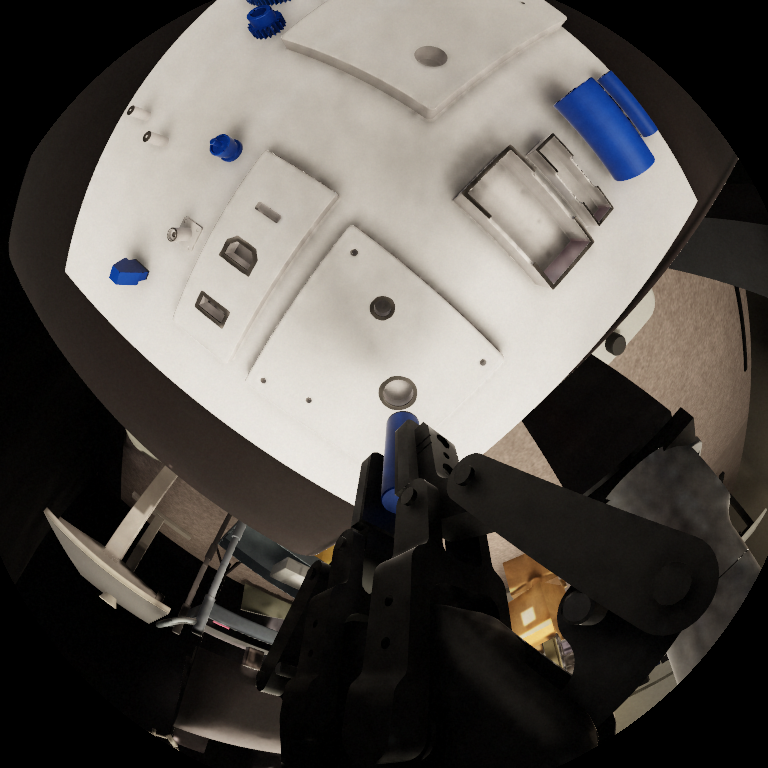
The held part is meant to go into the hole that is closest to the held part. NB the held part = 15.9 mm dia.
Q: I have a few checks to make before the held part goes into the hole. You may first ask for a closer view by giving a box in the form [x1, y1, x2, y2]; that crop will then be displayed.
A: [350, 350, 450, 450]
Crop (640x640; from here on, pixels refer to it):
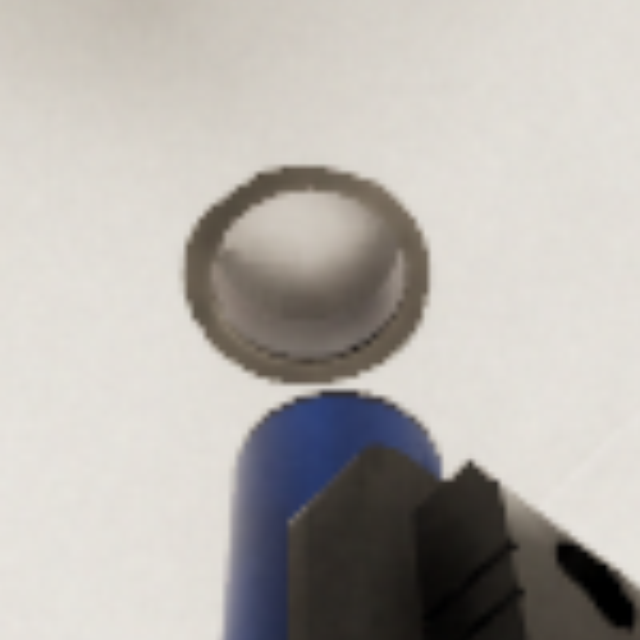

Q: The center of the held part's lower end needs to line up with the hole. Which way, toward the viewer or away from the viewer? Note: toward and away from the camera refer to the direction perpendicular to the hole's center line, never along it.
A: toward

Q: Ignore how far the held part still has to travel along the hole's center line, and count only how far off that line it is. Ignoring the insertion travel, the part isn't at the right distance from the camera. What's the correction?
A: Bring it closer to the camera.

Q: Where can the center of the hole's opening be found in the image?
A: (309, 278)

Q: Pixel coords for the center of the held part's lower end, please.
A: (338, 476)

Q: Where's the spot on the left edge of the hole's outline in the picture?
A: (211, 283)

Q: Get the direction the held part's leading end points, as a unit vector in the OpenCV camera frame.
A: [0.05, -0.44, 0.90]

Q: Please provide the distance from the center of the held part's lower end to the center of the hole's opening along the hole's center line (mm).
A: 28

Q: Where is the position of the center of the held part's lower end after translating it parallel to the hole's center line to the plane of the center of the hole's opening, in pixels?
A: (329, 301)

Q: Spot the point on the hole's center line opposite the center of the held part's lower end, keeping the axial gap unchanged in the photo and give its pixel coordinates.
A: (314, 451)

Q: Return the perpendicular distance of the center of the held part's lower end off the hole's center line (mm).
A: 3

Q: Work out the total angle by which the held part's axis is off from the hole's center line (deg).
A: 1
